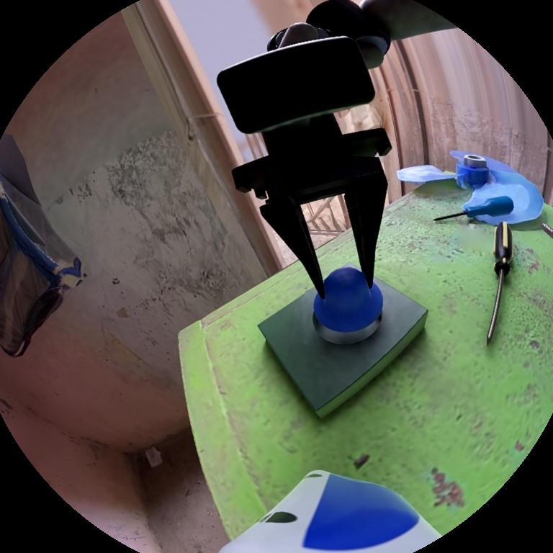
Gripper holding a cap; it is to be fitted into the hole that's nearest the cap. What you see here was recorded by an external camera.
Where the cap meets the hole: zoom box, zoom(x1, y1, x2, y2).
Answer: zoom(290, 240, 410, 360)
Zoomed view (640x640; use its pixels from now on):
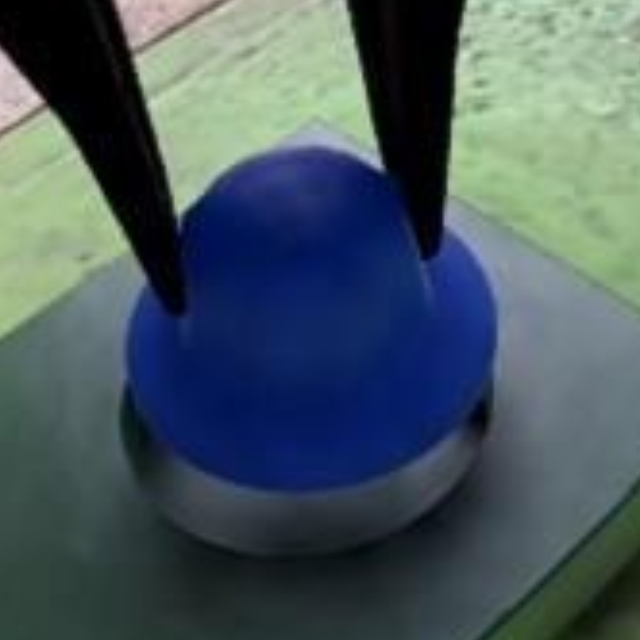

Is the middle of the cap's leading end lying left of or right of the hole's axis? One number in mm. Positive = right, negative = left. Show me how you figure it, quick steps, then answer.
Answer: Leading end at [310, 334], hole at [304, 390]
Gap along the axis ≈ 12.8 mm
Pushed straight in, it lands at [320, 387]
Its miss has a component of 16.0 px right
Scale that way ≈ 6.33 px/mm
Offset = 16.0 / 6.33 = 2.5 mm
So: 2.5
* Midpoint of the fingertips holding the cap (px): [301, 276]
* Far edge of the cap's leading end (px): [284, 210]
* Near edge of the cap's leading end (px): [338, 489]
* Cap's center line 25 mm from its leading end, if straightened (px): [287, 213]
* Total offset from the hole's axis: 2.5 mm
